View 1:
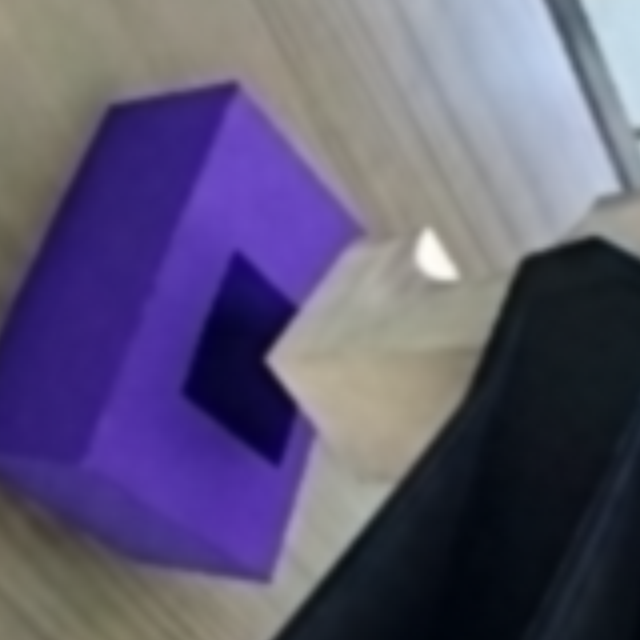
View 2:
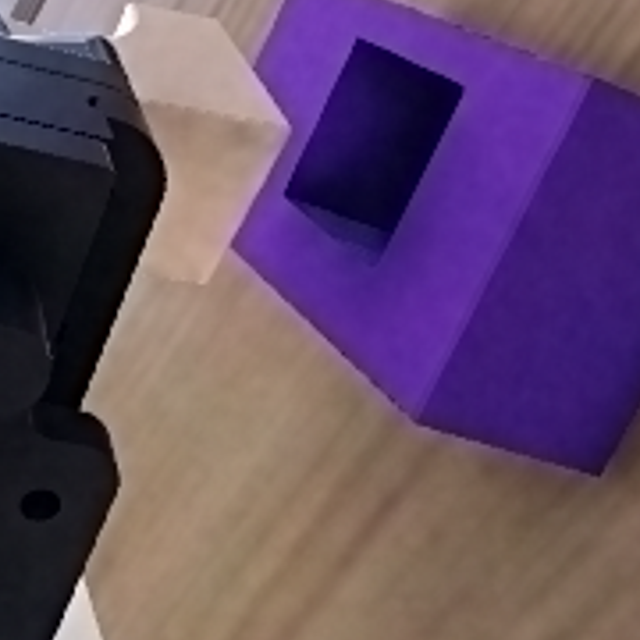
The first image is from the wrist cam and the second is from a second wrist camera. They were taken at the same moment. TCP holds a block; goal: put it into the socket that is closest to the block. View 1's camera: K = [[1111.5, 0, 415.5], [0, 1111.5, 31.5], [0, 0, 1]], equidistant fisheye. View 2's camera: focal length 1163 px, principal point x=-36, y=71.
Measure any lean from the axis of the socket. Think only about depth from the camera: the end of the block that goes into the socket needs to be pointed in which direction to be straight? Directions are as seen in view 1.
Toward the camera

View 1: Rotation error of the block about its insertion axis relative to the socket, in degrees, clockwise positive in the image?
+17

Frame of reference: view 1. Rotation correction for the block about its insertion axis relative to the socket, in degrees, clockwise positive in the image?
-17

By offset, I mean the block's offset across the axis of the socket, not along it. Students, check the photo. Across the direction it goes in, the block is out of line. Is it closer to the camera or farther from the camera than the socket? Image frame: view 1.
Closer

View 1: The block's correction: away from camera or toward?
Away from the camera.
